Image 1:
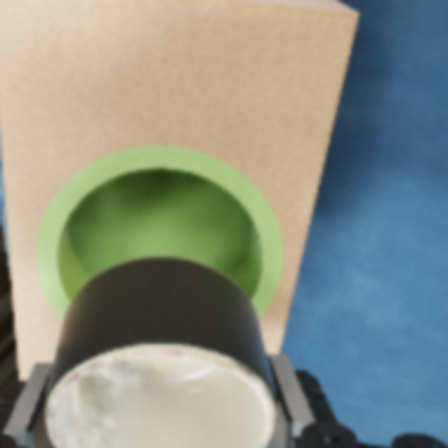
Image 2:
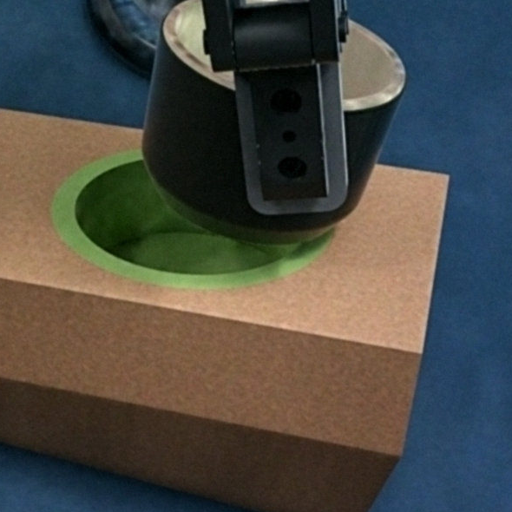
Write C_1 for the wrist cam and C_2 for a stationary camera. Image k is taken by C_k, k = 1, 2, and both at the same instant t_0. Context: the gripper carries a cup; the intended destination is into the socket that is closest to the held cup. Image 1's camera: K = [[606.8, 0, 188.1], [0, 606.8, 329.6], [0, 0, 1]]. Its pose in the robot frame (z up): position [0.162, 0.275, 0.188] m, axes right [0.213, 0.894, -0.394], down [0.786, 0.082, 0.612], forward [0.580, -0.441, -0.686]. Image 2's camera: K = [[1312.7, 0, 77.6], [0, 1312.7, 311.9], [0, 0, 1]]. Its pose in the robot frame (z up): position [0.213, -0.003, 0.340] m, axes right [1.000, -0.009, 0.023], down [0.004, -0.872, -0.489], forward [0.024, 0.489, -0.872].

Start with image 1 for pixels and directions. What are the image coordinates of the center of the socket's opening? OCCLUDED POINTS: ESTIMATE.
[160, 267]

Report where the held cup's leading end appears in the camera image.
[161, 316]

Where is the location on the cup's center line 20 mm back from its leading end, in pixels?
[161, 365]

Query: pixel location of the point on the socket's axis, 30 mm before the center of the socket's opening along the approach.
[160, 325]

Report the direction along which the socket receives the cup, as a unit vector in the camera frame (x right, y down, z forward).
[-0.04, -0.58, 0.81]

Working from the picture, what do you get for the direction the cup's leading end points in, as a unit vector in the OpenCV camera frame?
[-0.03, -0.70, 0.71]

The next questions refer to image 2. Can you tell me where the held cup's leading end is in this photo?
[244, 193]

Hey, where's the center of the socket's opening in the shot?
[191, 211]

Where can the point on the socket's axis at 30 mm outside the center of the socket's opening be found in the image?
[199, 105]

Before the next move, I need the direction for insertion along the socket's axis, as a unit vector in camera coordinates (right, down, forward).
[-0.01, 0.82, 0.57]

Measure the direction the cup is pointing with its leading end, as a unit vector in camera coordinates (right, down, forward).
[-0.16, 0.79, 0.59]

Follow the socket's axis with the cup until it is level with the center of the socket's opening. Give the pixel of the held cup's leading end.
[241, 216]

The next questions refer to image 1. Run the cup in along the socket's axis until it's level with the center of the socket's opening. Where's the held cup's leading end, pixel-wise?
[161, 303]

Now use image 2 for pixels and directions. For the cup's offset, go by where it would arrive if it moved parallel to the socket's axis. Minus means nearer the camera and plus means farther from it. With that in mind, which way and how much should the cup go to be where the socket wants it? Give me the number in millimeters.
+1.0 mm

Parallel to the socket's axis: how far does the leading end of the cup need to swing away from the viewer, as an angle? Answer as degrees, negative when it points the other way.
-1

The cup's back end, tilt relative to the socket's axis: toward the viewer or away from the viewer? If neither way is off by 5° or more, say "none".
none

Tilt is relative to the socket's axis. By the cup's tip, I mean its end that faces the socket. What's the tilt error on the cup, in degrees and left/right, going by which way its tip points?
9° left

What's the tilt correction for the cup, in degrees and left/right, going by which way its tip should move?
9° right

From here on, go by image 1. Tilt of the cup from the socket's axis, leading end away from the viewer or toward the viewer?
toward

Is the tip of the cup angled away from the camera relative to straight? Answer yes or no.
no
